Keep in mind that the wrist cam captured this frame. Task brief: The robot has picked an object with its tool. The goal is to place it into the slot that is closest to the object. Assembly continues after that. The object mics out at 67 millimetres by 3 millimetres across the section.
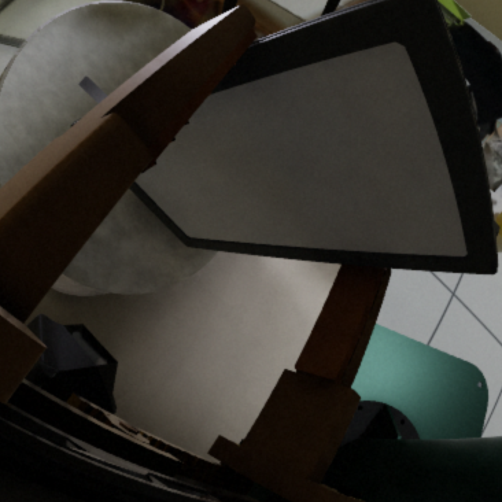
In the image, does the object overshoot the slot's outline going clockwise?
Yes.
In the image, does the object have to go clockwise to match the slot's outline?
No.
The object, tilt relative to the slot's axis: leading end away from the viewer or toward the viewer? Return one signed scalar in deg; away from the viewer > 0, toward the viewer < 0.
-0.7
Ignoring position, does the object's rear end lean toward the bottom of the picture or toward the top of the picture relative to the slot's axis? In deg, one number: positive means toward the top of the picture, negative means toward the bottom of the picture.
-0.5
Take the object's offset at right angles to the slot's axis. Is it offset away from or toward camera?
Toward
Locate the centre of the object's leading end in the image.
(134, 189)
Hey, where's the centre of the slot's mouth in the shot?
(145, 140)
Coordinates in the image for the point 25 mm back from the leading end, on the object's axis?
(174, 186)
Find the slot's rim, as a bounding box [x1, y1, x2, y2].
[78, 75, 203, 198]
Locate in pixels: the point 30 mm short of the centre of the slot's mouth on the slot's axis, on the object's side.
(193, 127)
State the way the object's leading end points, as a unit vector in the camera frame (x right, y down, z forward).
[-0.60, 0.04, 0.80]
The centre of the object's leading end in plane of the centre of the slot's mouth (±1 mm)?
no
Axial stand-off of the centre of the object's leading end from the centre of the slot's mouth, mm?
5.0 mm
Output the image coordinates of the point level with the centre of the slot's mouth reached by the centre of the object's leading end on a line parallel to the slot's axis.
(127, 189)
